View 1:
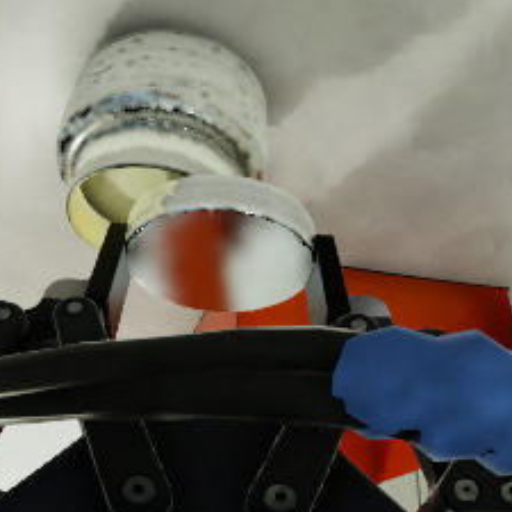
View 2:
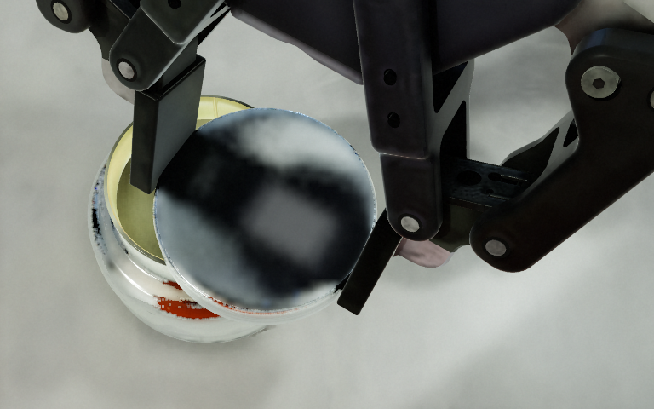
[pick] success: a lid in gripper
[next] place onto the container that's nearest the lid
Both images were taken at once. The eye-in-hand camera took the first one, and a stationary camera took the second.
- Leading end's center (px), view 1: (220, 236)
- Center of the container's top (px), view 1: (150, 224)
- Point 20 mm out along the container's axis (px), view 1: (142, 275)
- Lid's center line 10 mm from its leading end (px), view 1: (219, 261)
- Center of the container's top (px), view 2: (202, 177)
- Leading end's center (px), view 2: (266, 220)
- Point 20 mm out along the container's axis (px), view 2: (197, 147)
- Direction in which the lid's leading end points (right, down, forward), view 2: [-0.10, 0.38, 0.92]
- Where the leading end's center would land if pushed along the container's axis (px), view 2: (266, 221)
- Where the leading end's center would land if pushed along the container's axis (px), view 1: (221, 233)
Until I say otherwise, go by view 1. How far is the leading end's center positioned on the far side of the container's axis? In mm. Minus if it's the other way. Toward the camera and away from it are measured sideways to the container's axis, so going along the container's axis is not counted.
0.5
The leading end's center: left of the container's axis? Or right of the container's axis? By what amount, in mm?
Right, 24.1 mm
